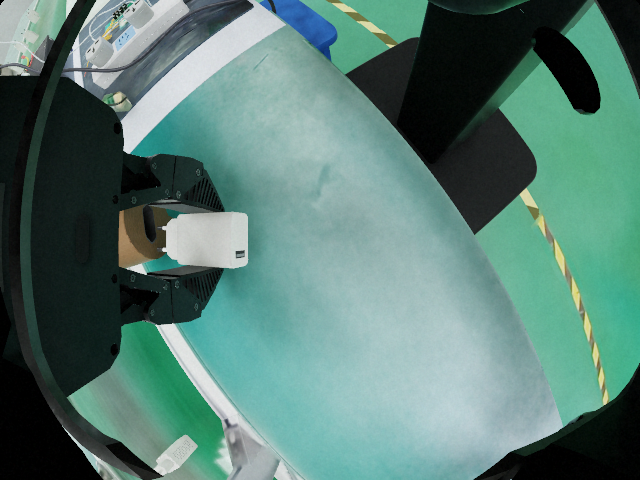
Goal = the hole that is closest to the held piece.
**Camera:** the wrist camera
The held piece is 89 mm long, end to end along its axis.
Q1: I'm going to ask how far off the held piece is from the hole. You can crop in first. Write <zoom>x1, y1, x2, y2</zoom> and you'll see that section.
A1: <zoom>130, 160, 260, 290</zoom>
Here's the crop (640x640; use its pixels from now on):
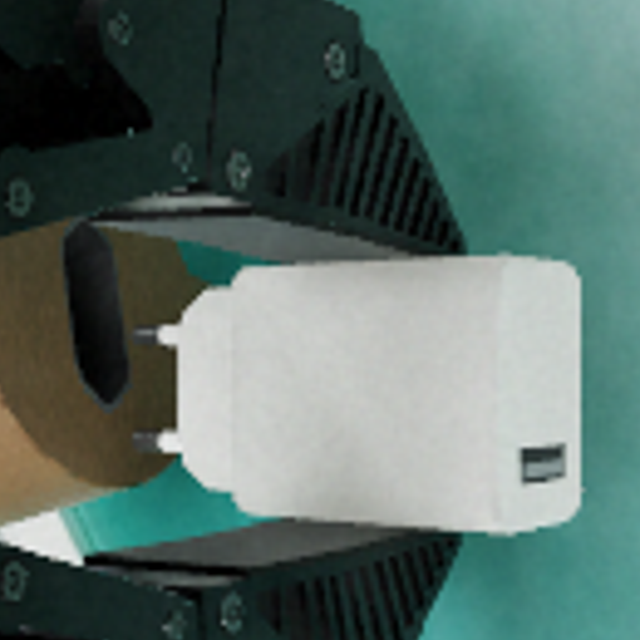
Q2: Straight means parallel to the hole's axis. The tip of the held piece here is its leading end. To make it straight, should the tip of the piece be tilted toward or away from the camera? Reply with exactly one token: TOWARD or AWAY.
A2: TOWARD
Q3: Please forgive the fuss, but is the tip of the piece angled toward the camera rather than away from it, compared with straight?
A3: No
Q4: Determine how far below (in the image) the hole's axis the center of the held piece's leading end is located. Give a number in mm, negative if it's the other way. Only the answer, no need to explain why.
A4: +15.5
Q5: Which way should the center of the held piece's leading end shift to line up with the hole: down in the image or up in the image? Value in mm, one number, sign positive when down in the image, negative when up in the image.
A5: -15.5
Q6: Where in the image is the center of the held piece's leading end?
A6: (134, 387)
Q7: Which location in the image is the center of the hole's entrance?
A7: (95, 311)
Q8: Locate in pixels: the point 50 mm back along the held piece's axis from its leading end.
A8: (337, 390)
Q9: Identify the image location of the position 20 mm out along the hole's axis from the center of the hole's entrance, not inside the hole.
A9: (173, 280)
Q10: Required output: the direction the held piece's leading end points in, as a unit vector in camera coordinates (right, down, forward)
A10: [-0.97, -0.01, 0.25]
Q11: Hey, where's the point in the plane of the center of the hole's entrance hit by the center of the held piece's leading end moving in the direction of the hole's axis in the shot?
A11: (114, 394)
